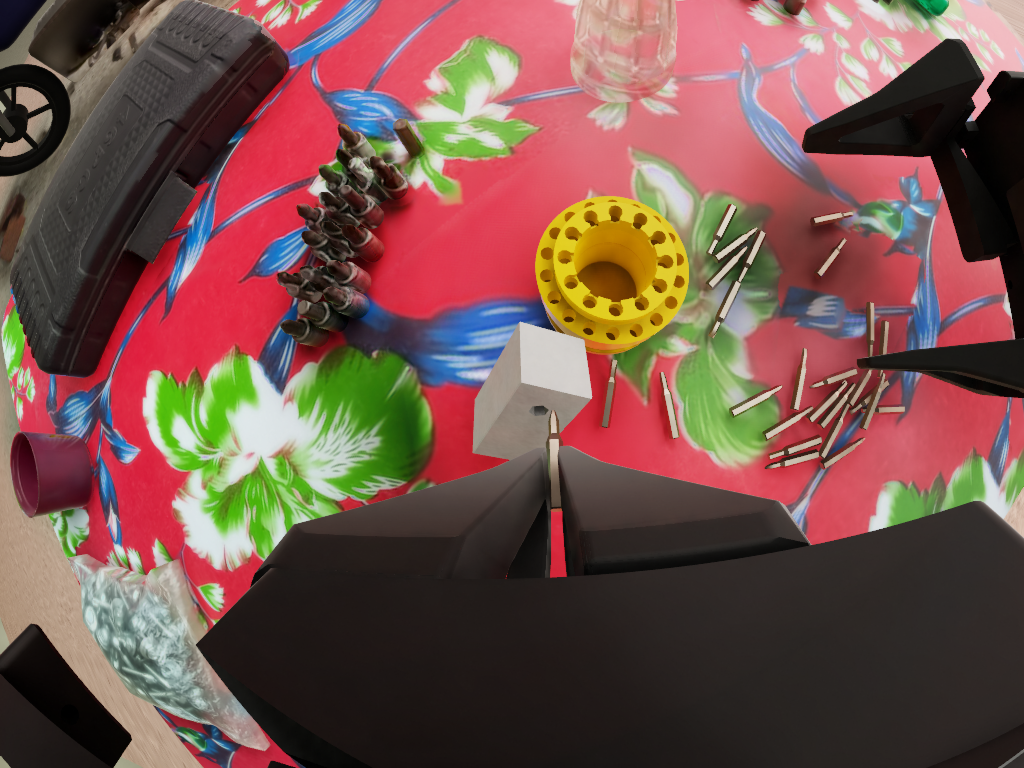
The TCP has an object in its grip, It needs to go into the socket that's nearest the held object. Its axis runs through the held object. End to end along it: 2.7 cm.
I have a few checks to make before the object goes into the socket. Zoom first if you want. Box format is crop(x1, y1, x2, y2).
crop(470, 340, 690, 560)
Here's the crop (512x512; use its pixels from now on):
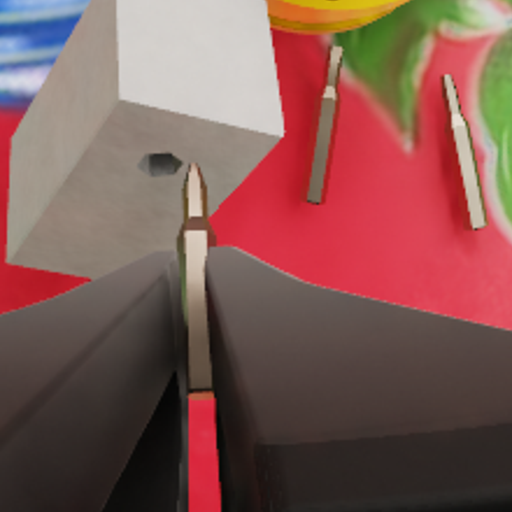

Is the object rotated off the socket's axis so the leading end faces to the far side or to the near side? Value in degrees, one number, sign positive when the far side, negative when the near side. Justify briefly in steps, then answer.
Leading end at [193, 164]
20 mm back along its center line: [200, 332]
If it were straight, that would be at [204, 323]
The difference has a component of 10.3 px to the far side
At about 3.96 px/mm, that's 10.3 / 3.96 = 2.6 mm
Its back end leans asin(2.6 / 20) = 7° that way, so its leading end points to the near side
Final answer: -7

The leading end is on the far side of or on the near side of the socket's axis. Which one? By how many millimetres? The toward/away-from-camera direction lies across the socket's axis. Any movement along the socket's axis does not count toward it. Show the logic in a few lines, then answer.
Leading end at [193, 164], socket at [159, 164]
Gap along the axis ≈ 4.7 mm
Pushed straight in, it lands at [191, 130]
Its miss has a component of 32.2 px to the near side
Scale that way ≈ 4.75 px/mm
Offset = 32.2 / 4.75 = 6.8 mm
Final answer: 6.8 mm to the near side
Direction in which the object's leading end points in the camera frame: [0.00, -0.87, 0.49]
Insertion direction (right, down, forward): [-0.01, -0.80, 0.60]
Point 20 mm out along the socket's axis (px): [167, 313]
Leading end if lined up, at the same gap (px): [161, 197]
